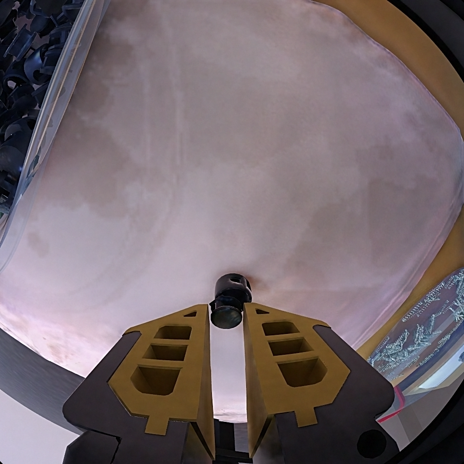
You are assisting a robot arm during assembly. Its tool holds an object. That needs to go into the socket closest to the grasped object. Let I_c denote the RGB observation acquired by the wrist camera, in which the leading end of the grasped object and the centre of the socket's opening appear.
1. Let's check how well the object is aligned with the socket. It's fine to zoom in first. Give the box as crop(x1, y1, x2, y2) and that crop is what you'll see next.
crop(170, 250, 270, 350)
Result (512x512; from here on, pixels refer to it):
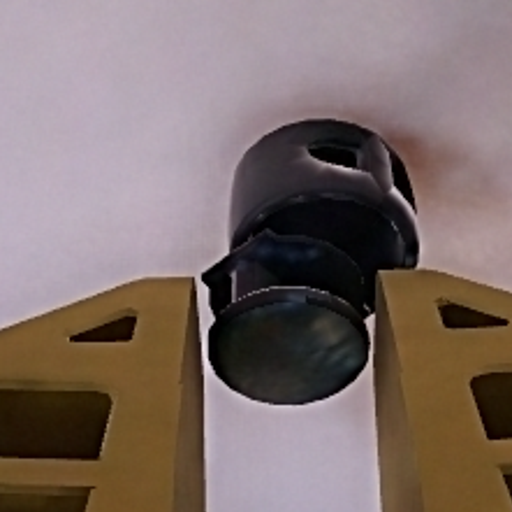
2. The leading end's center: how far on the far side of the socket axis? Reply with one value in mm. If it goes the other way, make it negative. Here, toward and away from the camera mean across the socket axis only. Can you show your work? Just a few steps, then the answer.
Leading end at x=286, y=290, socket at x=324, y=261
Gap along the axis ≈ 1.0 mm
Pushed straight in, it lands at x=286, y=283
Its miss has a component of 20.0 px further from the camera
Scale that way ≈ 8.67 px/mm
Offset = 20.0 / 8.67 = 2.3 mm
=> 2.3
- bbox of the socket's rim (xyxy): [246, 200, 402, 317]
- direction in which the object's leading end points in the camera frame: [-0.05, -0.42, 0.90]
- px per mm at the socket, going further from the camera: 8.8
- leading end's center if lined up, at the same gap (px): x=325, y=269
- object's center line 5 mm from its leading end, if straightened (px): x=287, y=331
